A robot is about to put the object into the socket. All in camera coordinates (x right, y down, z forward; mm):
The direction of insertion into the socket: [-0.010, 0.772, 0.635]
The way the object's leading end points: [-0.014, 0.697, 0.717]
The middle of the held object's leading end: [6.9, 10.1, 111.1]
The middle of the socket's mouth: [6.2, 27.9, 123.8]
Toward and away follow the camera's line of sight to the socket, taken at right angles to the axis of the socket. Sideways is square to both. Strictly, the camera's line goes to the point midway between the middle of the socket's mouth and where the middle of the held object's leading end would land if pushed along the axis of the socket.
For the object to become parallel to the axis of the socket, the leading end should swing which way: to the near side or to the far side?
near side
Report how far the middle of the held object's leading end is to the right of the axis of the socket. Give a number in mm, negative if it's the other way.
0.3
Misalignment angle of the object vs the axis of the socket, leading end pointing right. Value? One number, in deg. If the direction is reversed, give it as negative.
-1
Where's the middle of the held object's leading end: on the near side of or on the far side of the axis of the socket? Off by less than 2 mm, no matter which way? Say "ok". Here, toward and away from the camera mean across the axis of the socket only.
ok
